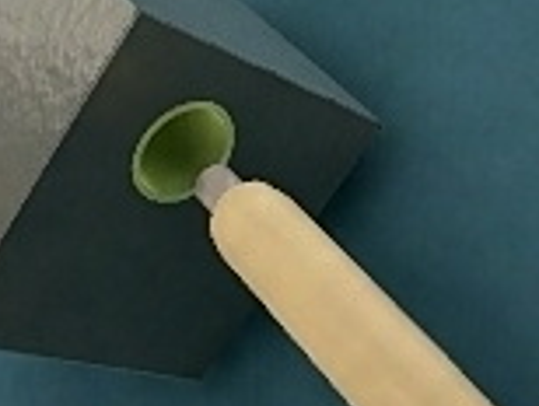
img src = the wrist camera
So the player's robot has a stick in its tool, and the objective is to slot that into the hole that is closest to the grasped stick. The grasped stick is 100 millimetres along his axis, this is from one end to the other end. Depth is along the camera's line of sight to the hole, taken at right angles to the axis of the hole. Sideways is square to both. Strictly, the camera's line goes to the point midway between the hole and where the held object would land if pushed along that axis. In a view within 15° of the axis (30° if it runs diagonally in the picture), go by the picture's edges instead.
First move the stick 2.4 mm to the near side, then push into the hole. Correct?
Not yet. That move goes the wrong way. Tilt the stick's rear end 4° to the near side, pivoting on its leading end. Move the stick 2.4 mm to the far side. Then slide it straight in.

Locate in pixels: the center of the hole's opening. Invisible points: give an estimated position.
(184, 153)

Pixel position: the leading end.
(209, 177)

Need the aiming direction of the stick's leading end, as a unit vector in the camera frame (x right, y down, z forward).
[-0.53, -0.61, 0.59]

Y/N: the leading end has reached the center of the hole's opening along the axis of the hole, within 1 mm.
no

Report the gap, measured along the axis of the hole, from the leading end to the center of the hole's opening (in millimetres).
9.4 mm

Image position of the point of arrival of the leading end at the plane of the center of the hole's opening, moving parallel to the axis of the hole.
(178, 143)

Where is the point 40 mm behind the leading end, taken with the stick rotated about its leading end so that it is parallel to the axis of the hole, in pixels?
(370, 358)
